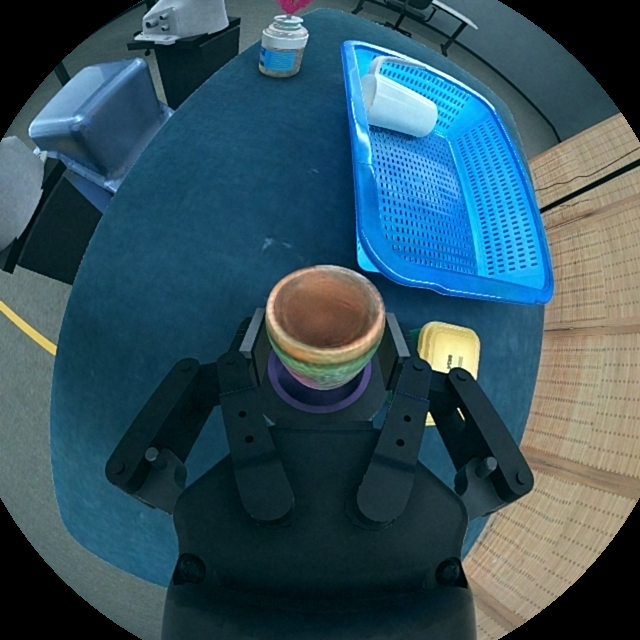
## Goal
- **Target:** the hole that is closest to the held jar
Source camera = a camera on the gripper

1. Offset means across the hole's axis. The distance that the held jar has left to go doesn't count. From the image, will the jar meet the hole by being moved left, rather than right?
Yes
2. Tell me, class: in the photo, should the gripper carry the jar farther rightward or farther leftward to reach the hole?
It should carry it farther leftward.
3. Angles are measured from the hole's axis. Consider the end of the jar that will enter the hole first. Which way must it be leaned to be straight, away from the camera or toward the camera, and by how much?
Away from the camera, 2.1°
